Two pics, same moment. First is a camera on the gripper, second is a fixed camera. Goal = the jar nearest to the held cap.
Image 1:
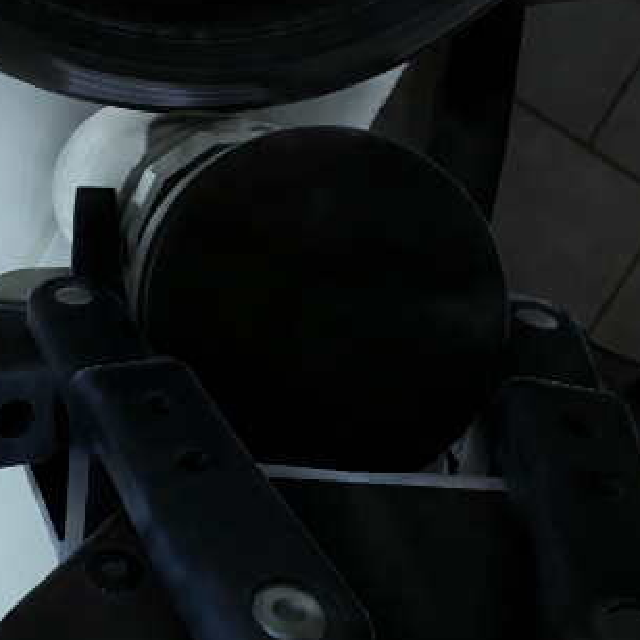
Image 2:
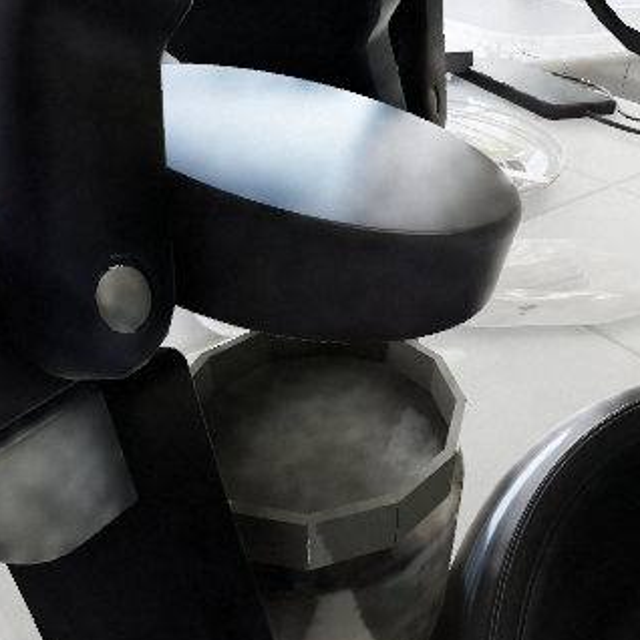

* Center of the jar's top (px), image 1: (250, 254)
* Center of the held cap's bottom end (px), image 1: (299, 306)
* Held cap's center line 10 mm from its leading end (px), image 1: (322, 312)
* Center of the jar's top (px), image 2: (321, 400)
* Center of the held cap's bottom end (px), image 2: (308, 226)
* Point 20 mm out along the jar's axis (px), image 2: (319, 270)
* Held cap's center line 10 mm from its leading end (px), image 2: (325, 144)
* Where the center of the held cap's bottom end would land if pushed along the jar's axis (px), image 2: (311, 391)
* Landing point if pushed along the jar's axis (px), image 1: (241, 266)

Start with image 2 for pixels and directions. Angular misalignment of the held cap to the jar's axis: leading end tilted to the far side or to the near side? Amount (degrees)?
0 deg

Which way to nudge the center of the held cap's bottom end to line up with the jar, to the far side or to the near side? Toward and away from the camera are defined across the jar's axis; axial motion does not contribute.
Near side

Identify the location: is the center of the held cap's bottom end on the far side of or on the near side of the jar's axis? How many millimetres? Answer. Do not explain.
Far side, 2.0 mm

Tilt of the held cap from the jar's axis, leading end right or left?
Left

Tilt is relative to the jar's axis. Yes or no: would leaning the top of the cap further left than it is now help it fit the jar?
yes

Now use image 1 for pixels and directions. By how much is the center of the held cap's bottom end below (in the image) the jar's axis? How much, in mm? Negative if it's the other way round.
1.9

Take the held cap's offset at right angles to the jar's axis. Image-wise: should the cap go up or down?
Up

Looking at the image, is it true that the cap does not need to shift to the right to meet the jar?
No

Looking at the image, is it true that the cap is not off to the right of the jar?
Yes
